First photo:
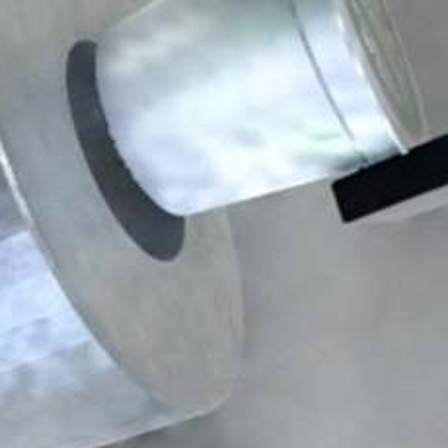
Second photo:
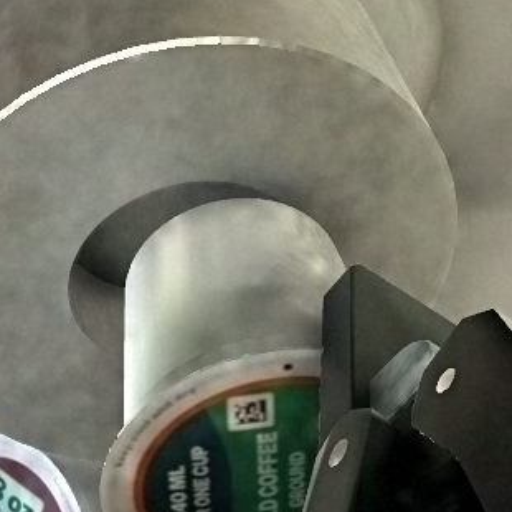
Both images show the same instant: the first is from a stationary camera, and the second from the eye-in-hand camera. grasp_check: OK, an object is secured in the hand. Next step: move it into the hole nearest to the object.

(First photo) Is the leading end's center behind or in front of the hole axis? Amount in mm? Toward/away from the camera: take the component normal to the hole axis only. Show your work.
The first photo: leading end at [142, 124], hole at [129, 149]
The second photo: leading end at [231, 277], hole at [191, 279]
Let g be the gap along the axis, d the offset away from the first photo's camera, and s the offset downward in the first photo
s ≈ -3.1 mm
In the first photo it looks 3.8 mm out along the axis: 0.94 g + 0.34 d = 3.8
In the second photo it looks 6.6 mm across the axis (right is positive): 0.87 d - 0.49 s = 6.6
Solving: g = 1.9 mm, d = 5.8 mm
Answer: Behind, 5.8 mm

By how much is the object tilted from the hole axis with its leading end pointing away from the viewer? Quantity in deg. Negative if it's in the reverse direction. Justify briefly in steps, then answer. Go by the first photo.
If it were straight, the object would be seen about 71° from end-on
It's seen about 68° from end-on
Its tail end leans 71 - 68 = 3° toward the viewer, so its leading end points away from the viewer
Answer: 3

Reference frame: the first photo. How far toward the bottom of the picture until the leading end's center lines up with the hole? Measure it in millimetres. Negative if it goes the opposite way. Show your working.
Leading end at [142, 124], hole at [129, 149]
Gap along the axis ≈ 2.0 mm
Pushed straight in, it lands at [132, 129]
Its miss has a component of 17.6 px toward the top of the picture
Scale that way ≈ 5.62 px/mm
Offset = 17.6 / 5.62 = 3.1 mm
Answer: 3.1
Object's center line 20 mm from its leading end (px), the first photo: [241, 83]
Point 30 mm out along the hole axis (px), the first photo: [286, 83]
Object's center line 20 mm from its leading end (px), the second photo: [250, 360]
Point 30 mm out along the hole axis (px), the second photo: [227, 409]
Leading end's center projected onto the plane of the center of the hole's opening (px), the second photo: [229, 269]

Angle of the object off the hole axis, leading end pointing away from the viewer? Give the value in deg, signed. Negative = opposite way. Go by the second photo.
2
